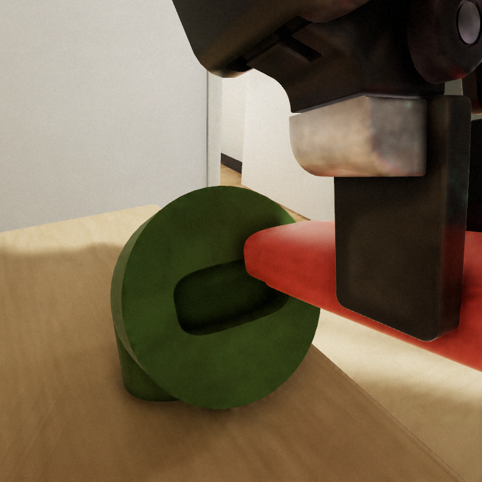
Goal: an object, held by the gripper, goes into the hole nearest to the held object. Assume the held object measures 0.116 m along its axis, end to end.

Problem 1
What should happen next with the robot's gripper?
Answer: Swing the object's back end 13° toward the top of the picture, pivoting on its leading end. Shift the object 15.0 mm toward the bottom of the picture and 21.2 mm toward the viewer. Then push it straight in.
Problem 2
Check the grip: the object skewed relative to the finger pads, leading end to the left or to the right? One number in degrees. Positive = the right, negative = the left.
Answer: 1
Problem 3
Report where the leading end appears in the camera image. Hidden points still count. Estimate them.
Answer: (290, 247)
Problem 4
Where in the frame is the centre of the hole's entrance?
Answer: (236, 292)
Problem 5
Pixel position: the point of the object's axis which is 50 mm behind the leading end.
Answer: (410, 274)
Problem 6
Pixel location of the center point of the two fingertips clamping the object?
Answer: (459, 296)
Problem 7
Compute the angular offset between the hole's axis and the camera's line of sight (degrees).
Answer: 26°
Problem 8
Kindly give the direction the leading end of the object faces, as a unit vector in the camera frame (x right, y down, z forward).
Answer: [-0.46, -0.12, 0.88]
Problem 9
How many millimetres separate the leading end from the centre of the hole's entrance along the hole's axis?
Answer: 5.3 mm
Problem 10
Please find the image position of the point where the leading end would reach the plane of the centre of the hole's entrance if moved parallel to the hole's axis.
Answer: (282, 248)
